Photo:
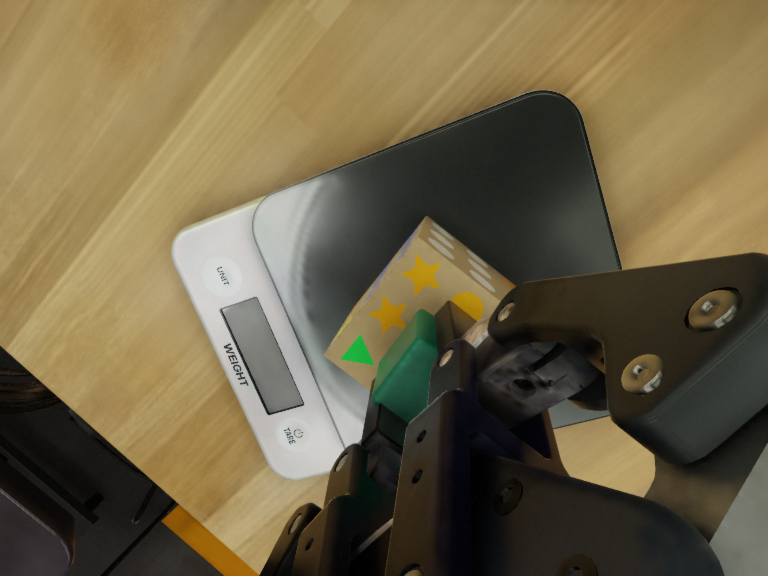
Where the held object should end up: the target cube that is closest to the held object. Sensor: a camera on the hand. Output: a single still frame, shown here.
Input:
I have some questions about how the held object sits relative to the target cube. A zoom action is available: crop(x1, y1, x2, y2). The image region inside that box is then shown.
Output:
crop(280, 160, 690, 570)
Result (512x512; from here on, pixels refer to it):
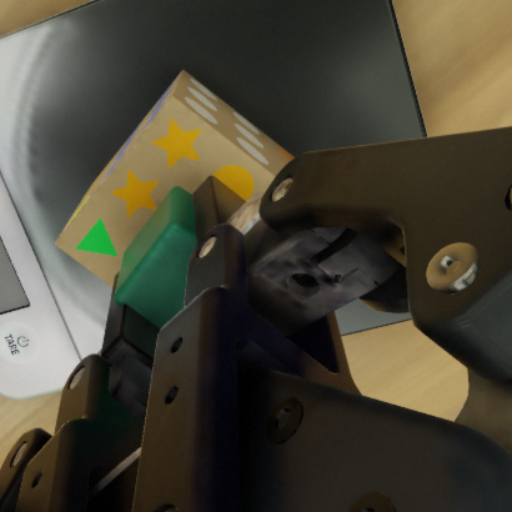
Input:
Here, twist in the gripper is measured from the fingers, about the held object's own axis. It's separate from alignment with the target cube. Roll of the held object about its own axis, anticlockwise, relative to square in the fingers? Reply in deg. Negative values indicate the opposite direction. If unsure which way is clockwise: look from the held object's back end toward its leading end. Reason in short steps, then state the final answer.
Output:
Across its leading end, its midline runs from [147, 218] to [226, 269]
Square in the fingers, that would run from [150, 214] to [223, 272]
So it's rolled about 6° anticlockwise
So: +6
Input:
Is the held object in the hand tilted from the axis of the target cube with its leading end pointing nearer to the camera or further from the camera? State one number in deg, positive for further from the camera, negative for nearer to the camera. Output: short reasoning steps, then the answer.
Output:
Leading end at [187, 244]
10 mm back along its center line: [187, 261]
If it were straight, that would be at [185, 260]
The difference has a component of 1.3 px further from the camera
At about 3.64 px/mm, that's 1.3 / 3.64 = 0.4 mm
Its back end leans asin(0.4 / 10) = 2° that way, so its leading end points nearer to the camera
So: -2
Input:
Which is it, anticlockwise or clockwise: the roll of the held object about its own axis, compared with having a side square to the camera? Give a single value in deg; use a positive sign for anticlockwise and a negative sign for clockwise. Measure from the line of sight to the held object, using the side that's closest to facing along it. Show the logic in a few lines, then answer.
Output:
Across its leading end, its midline runs from [147, 218] to [226, 269]
Square to the camera, that would run from [139, 243] to [235, 244]
So it's rolled about 35° clockwise
So: -35
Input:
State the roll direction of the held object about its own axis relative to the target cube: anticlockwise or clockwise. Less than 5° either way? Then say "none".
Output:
none
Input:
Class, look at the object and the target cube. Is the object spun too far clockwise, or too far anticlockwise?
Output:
anticlockwise
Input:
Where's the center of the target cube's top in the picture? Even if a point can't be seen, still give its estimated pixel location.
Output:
[189, 234]
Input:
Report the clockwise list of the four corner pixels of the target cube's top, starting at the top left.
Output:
[172, 94], [335, 223], [203, 358], [53, 244]
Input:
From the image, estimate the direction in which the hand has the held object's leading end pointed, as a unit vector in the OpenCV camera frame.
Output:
[0.09, -0.31, 0.95]
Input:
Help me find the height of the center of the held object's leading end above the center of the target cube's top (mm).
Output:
6.9 mm
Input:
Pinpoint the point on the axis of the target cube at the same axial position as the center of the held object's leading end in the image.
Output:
[187, 244]
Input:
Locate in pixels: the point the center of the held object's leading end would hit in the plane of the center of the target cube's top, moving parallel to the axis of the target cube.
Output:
[188, 234]
